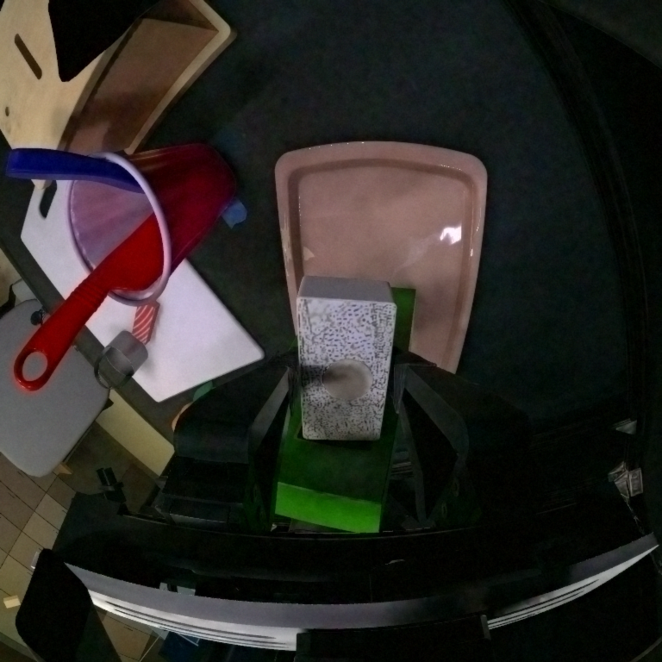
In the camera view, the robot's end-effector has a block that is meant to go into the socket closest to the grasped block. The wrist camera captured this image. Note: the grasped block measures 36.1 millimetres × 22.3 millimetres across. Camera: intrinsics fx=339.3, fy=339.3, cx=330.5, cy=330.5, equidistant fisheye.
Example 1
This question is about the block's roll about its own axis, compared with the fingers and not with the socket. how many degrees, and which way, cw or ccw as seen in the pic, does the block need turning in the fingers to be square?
2° ccw
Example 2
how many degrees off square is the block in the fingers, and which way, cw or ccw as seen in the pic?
2° cw
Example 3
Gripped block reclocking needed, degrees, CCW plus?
+2°
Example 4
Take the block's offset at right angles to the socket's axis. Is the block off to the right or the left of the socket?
It's off to the right.
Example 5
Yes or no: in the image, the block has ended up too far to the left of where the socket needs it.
No
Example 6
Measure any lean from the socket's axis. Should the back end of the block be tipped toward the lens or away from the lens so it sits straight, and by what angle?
Toward the lens, 7°
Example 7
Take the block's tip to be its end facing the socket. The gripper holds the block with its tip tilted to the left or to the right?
The tip is tilted to the left.
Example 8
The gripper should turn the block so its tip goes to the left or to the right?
So the tip goes to the right.
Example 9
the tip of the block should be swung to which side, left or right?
right
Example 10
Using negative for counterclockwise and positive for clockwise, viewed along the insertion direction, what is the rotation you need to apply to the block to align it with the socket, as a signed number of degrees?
+14°
